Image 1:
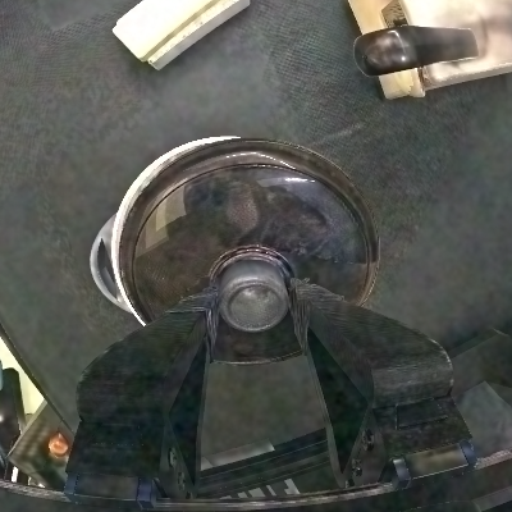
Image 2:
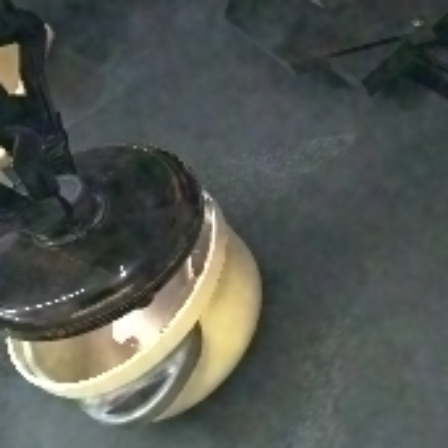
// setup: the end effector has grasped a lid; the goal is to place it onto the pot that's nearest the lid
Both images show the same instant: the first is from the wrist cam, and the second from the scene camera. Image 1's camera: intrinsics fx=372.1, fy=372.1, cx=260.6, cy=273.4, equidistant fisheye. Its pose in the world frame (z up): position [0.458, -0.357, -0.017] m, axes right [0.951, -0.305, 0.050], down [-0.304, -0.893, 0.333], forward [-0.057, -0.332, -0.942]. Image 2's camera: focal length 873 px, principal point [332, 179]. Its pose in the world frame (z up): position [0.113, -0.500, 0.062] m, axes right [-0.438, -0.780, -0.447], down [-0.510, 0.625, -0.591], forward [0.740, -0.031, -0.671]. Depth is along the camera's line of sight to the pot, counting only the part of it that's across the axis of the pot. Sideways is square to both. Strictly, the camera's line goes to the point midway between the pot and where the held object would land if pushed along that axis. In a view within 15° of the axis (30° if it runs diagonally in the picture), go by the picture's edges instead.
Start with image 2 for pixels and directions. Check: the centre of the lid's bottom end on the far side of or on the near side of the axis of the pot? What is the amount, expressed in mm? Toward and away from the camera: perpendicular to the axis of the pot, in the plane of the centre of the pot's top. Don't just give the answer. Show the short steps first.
Image 2: leading end at [85, 238], pot at [108, 271]
Image 1: leading end at [250, 266], pot at [227, 259]
Let g be the gap along the axis, d the offset away from image 2's camera, and s the offset downward in image 2
s ≈ -4.8 mm
In image 2 it looks 17.8 mm out along the axis: 0.8 g + 0.6 d = 17.8
In image 1 it looks 1.5 mm out along the axis: 0.3 g - 0.64 d - 0.71 s = 1.5
Solving: g = 14.8 mm, d = 9.9 mm
=> far side, 9.9 mm

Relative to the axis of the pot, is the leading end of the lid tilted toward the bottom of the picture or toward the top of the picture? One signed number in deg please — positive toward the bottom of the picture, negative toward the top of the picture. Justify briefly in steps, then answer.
Leading end at [85, 238]
10 mm back along its center line: [76, 223]
If it were straight, that would be at [71, 226]
The difference has a component of 5.0 px toward the top of the picture
At about 2.27 px/mm, that's 5.0 / 2.27 = 2.2 mm
Its tail end leans asin(2.2 / 10) = 13° that way, so its leading end points toward the bottom of the picture
=> 13

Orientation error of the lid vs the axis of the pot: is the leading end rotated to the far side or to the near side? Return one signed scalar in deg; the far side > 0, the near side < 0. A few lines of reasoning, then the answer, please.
Leading end at [85, 238]
10 mm back along its center line: [76, 223]
If it were straight, that would be at [71, 226]
The difference has a component of 1.3 px to the near side
At about 1.23 px/mm, that's 1.3 / 1.23 = 1.1 mm
Its tail end leans asin(1.1 / 10) = 6° that way, so its leading end points to the far side
=> 6
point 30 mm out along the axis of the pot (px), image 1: [224, 281]
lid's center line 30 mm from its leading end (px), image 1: [255, 308]
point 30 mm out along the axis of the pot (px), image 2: [65, 235]
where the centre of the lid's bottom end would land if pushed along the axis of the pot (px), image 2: [105, 255]
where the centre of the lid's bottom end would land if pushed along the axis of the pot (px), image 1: [250, 256]
